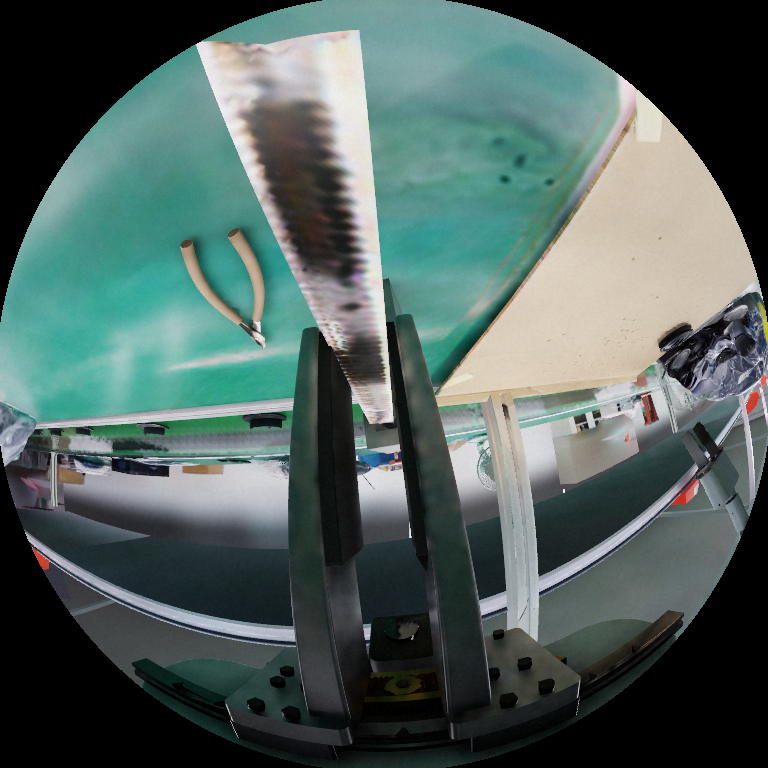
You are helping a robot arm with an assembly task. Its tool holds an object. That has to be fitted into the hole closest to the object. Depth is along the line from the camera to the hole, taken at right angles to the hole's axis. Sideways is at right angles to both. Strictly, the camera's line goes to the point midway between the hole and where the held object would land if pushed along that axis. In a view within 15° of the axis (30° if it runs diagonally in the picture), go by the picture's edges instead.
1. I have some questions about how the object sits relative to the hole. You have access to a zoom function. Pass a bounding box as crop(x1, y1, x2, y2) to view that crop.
crop(320, 370, 420, 470)
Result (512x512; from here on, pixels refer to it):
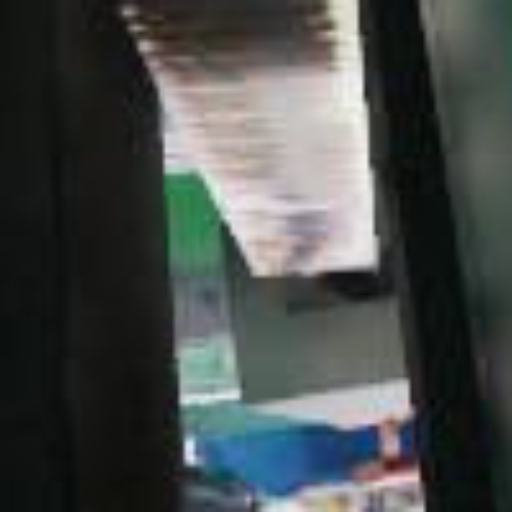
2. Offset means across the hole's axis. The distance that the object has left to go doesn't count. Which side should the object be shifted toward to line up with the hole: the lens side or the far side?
the lens side
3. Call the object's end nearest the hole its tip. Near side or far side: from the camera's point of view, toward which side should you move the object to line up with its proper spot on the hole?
Near side
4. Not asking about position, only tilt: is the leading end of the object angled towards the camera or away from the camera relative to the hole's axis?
away
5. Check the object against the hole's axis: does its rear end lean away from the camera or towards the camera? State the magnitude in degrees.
towards, 8.1°
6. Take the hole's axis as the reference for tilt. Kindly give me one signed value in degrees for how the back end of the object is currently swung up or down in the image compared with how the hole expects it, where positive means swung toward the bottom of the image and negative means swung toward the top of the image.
-10.0°
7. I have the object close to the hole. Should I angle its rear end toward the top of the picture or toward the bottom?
Bottom
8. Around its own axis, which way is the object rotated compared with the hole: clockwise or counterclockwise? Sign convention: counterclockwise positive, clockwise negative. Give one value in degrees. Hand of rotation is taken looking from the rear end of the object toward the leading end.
-0.7
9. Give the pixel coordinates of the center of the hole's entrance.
(346, 278)
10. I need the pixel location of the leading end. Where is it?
(314, 249)
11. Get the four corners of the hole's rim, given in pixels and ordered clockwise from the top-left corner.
(280, 263), (406, 239), (414, 292), (286, 315)
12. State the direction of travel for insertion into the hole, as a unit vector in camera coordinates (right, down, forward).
[0.26, 0.28, 0.92]
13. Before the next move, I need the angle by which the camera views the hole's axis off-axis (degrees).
16.6°
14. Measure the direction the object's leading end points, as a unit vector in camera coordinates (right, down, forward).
[0.05, 0.36, 0.93]
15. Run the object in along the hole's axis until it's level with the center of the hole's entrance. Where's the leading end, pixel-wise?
(321, 253)
